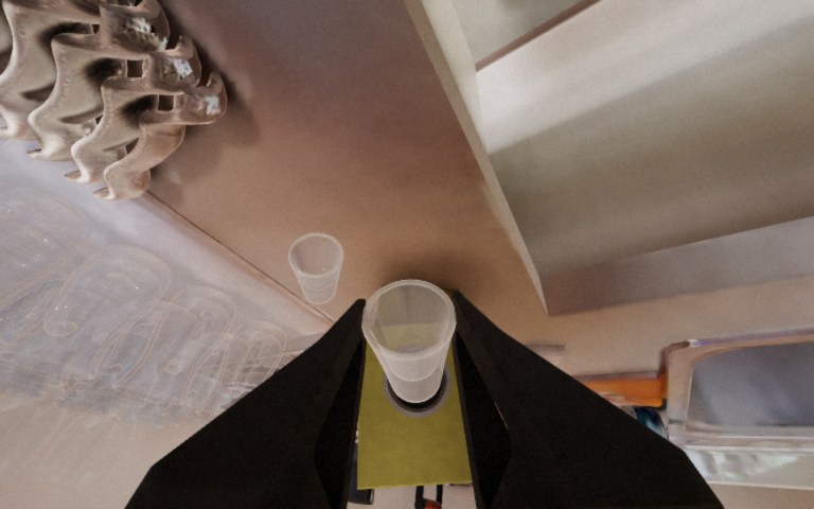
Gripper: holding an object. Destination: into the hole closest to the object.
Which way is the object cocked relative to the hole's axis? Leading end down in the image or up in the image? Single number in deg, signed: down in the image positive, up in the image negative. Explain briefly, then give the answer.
Leading end at [415, 376]
50 mm back along its center line: [408, 315]
If it were straight, that would be at [413, 369]
The difference has a component of 55.5 px up in the image
At about 3.04 px/mm, that's 55.5 / 3.04 = 18.3 mm
Its rear end leans asin(18.3 / 50) = 21° that way, so its leading end points down in the image
So: 21
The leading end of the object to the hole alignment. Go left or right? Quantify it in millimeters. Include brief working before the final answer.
Leading end at [415, 376], hole at [416, 378]
Gap along the axis ≈ 9.9 mm
Pushed straight in, it lands at [415, 377]
Its miss has a component of 0.9 px left
Scale that way ≈ 1.97 px/mm
Offset = 0.9 / 1.97 = 0.5 mm
So: 0.5 mm right
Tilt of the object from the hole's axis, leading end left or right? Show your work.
Leading end at [415, 376]
50 mm back along its center line: [408, 315]
If it were straight, that would be at [413, 369]
The difference has a component of 5.1 px left
At about 2.94 px/mm, that's 5.1 / 2.94 = 1.7 mm
Its rear end leans asin(1.7 / 50) = 2° that way, so its leading end points right
So: right
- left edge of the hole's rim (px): [387, 378]
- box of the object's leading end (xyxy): [390, 352, 441, 403]
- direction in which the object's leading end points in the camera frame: [0.07, 0.72, 0.69]
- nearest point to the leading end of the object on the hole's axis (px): [416, 377]
